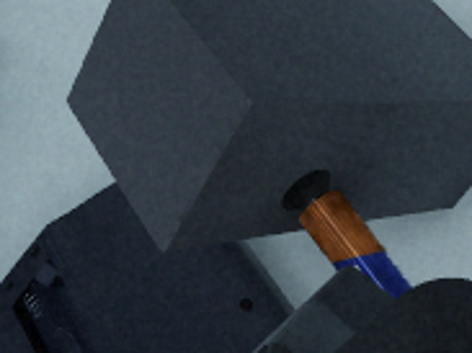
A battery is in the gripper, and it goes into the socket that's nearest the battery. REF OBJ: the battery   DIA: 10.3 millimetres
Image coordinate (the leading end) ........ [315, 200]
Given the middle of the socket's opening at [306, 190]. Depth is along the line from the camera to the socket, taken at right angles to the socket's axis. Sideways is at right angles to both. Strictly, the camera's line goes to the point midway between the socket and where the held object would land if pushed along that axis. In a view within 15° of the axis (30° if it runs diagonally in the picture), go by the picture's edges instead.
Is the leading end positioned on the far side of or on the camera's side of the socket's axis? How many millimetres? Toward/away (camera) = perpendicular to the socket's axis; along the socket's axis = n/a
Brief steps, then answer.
Leading end at [315, 200], socket at [306, 190]
Gap along the axis ≈ 0.5 mm
Pushed straight in, it lands at [314, 199]
Its miss has a component of 11.7 px away from the camera
Scale that way ≈ 2.21 px/mm
Offset = 11.7 / 2.21 = 5.3 mm
Answer: 5.3 mm to the far side

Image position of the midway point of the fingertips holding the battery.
[363, 303]

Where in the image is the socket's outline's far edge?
[314, 200]

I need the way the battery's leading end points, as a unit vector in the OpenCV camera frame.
[-0.58, -0.78, 0.24]

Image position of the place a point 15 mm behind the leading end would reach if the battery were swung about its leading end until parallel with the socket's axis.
[358, 255]
